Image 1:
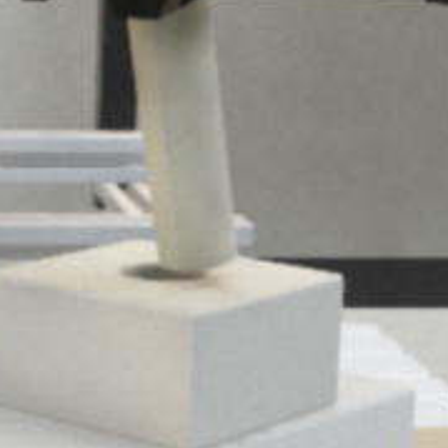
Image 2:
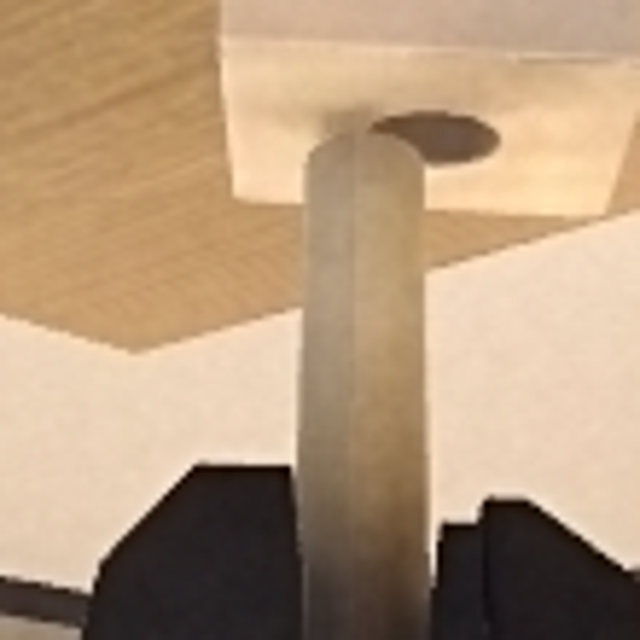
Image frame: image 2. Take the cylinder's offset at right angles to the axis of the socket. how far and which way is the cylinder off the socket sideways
5 mm left
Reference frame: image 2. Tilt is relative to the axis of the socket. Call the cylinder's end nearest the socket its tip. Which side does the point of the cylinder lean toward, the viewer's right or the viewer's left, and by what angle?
The viewer's left, 2°
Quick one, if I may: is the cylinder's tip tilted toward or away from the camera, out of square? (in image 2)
Away
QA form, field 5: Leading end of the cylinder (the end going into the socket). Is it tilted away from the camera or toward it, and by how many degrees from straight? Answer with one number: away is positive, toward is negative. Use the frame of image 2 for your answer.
12°
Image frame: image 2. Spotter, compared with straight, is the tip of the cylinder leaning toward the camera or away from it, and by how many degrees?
Away from the camera, 12°
